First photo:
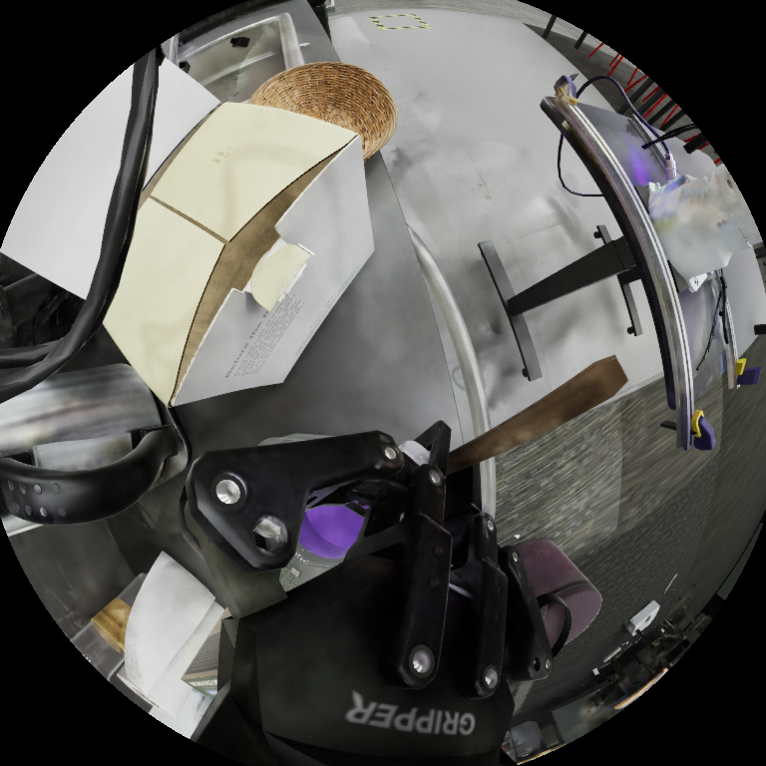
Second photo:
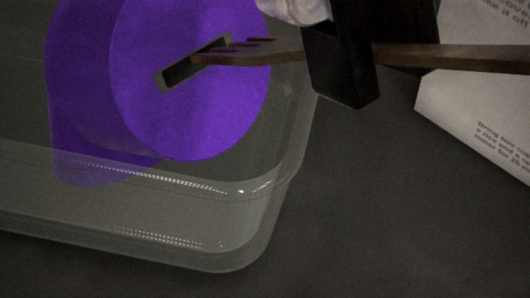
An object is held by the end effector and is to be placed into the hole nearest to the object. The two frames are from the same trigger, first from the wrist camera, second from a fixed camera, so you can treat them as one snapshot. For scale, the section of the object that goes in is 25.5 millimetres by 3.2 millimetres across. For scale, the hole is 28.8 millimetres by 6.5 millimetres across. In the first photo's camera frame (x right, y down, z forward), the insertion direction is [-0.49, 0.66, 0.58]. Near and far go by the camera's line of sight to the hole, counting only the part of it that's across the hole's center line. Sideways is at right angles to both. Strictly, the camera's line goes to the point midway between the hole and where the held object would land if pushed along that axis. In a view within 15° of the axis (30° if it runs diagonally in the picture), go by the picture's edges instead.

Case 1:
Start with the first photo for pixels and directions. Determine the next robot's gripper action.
Tilt the object's tail end 11° up in the image, pivoting on its leading end. Turn it 10° counterclockwise, as seen from its tail end. Move the object 1.2 mm up in the image and 4.8 mm away from the camera. Then push it straight in.
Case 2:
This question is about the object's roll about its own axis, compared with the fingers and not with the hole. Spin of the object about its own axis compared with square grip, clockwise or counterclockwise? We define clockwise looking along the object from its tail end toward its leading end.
clockwise
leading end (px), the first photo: [356, 500]
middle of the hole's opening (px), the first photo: [349, 503]
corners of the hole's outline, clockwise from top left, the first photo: [335, 489], [367, 510], [364, 517], [331, 496]
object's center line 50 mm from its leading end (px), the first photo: [404, 482]
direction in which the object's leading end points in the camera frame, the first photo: [-0.59, 0.50, 0.64]
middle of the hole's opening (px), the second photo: [195, 62]
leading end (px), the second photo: [223, 49]
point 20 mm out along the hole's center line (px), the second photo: [232, 64]
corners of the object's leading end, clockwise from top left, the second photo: [189, 55], [253, 35], [255, 44], [191, 64]
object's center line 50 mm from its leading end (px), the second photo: [301, 51]
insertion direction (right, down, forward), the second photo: [-0.65, -0.09, 0.76]
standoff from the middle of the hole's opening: 17.1 mm
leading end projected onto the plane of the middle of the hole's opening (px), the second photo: [192, 48]
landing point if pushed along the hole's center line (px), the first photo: [346, 508]
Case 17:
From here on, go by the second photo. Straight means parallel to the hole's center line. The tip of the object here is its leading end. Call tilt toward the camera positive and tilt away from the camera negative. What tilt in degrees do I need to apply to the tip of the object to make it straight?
+11°
